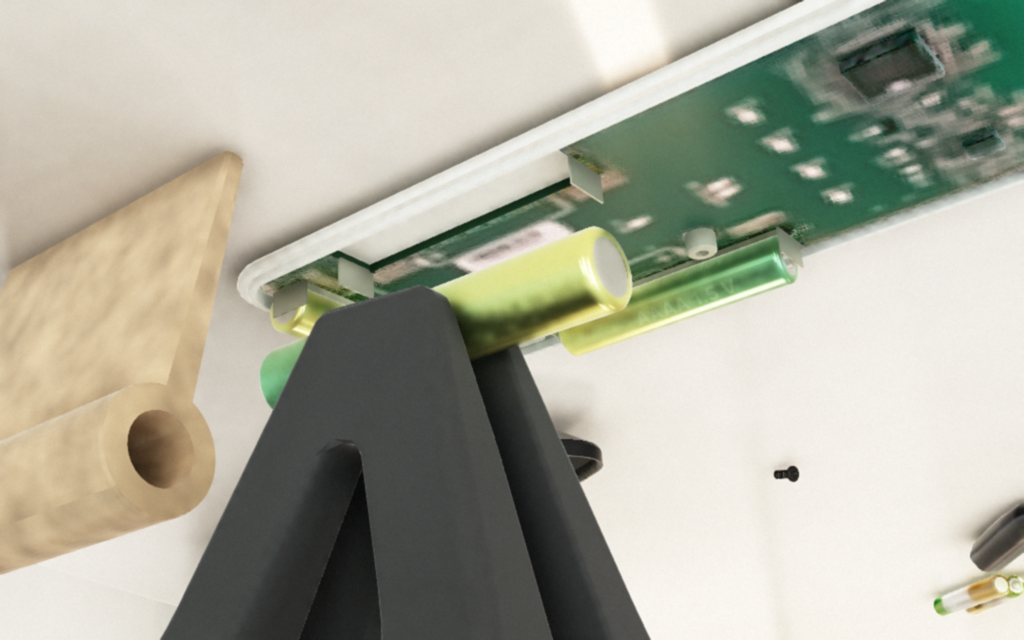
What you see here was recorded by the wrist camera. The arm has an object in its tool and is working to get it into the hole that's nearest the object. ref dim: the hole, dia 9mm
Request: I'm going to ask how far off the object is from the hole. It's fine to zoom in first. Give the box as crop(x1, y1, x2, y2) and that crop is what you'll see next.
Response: crop(90, 280, 360, 550)
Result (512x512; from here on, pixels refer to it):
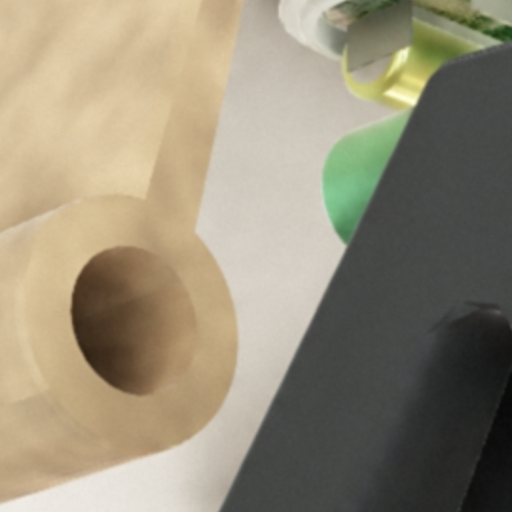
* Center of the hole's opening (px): (135,320)
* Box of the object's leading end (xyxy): [305, 135, 409, 271]
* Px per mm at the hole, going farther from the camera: 13.5
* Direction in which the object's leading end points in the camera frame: [-0.80, 0.28, 0.53]
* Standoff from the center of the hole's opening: 17.6 mm
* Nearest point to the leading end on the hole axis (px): (342,242)
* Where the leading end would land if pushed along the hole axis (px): (153,282)
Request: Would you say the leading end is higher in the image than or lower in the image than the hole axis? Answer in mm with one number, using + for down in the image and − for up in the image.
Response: -1.7
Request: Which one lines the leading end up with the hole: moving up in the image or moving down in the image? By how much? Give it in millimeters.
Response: Down, 1.7 mm
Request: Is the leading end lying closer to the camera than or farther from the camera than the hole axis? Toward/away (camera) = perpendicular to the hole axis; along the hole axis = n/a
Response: Farther
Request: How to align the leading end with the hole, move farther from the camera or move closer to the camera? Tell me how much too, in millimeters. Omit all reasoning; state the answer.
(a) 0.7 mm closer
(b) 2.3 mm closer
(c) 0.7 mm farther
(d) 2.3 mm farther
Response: b
